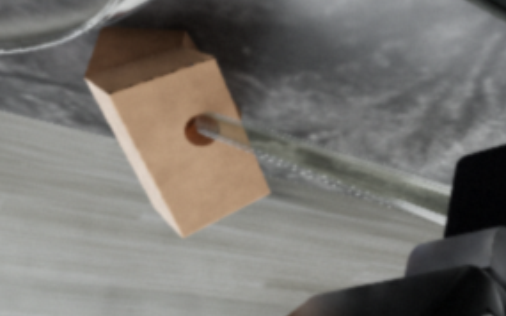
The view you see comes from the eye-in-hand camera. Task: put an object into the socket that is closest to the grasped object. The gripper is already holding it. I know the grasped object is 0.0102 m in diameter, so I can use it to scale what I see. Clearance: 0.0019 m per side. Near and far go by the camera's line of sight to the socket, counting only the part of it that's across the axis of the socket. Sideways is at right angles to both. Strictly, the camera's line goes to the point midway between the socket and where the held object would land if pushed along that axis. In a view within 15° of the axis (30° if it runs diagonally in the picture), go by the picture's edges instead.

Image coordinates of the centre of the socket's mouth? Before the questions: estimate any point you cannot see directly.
x=202, y=130
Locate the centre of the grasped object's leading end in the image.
x=207, y=123
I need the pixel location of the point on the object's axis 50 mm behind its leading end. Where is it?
x=259, y=141
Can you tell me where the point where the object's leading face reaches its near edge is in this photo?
x=196, y=116
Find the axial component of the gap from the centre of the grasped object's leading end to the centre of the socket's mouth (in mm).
1 mm
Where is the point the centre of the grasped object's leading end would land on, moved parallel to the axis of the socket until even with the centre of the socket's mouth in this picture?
x=206, y=122
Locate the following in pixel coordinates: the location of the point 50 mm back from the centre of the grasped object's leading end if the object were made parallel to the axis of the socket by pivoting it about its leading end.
x=256, y=151
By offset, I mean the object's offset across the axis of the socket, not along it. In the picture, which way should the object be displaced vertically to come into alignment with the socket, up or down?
Down
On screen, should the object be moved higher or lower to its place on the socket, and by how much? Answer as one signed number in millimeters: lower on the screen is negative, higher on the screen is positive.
-4 mm
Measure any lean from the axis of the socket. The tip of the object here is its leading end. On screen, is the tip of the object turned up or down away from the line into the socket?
down
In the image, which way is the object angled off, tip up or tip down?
Tip down
